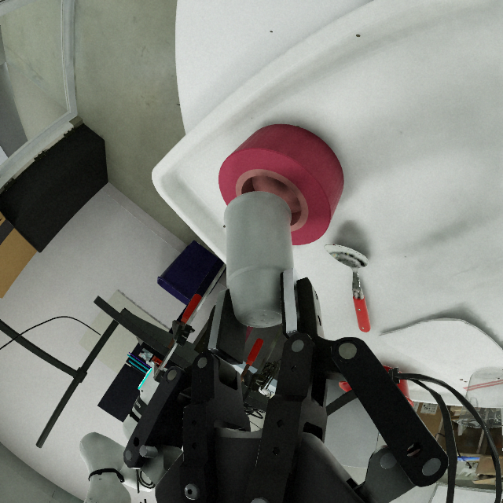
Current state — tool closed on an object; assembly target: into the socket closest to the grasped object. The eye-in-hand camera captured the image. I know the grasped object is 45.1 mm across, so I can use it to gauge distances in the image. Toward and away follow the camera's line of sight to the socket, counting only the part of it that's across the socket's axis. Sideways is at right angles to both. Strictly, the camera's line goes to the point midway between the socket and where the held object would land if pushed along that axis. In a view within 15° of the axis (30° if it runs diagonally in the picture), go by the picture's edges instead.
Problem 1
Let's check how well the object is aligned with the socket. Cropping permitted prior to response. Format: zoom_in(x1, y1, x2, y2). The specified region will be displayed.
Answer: zoom_in(110, 140, 350, 380)
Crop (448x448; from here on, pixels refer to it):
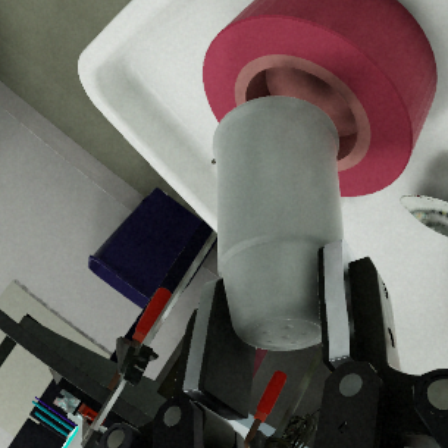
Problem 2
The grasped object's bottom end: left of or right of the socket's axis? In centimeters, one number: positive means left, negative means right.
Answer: +0.17
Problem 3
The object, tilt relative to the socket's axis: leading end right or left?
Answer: Left
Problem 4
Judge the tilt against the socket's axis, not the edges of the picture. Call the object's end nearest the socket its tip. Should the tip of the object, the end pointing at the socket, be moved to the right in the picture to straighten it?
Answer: Yes
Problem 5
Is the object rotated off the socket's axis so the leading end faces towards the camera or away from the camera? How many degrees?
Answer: Away, 16°
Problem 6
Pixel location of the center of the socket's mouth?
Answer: (299, 118)
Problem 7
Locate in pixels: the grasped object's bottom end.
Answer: (275, 144)
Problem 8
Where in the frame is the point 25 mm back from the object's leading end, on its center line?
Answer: (278, 197)
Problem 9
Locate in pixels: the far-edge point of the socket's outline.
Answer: (278, 148)
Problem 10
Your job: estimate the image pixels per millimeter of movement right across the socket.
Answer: 2.7
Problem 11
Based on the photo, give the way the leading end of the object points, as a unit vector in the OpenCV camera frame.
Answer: [-0.02, -0.78, 0.63]
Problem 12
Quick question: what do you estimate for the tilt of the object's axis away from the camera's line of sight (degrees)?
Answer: 44°
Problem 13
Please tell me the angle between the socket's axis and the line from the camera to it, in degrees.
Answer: 49°
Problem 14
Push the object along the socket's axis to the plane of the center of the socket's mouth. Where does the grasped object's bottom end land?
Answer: (294, 117)
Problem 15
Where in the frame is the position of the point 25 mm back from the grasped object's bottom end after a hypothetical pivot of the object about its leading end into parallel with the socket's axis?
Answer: (241, 194)
